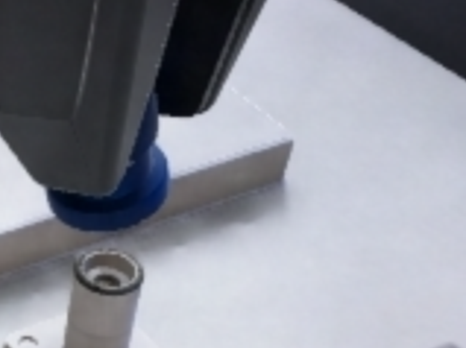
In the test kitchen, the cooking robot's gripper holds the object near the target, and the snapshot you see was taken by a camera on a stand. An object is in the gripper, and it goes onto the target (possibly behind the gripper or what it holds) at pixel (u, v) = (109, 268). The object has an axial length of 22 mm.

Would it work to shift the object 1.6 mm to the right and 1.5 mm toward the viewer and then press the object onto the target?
Not yet. Swing the object's top 13 degrees to the right and 10 degrees away from the viewer, pivoting on its bottom. Then make that move, and guide it straight on.
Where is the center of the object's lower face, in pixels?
[108, 191]
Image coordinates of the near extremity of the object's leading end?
[102, 235]
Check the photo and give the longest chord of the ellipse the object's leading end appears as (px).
124 px
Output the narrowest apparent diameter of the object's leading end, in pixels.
84 px
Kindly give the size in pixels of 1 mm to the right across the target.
8.4
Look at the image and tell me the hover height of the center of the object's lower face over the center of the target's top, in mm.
10.1 mm
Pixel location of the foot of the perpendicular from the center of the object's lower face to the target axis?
[121, 200]
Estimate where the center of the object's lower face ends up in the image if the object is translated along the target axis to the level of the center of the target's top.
[97, 259]
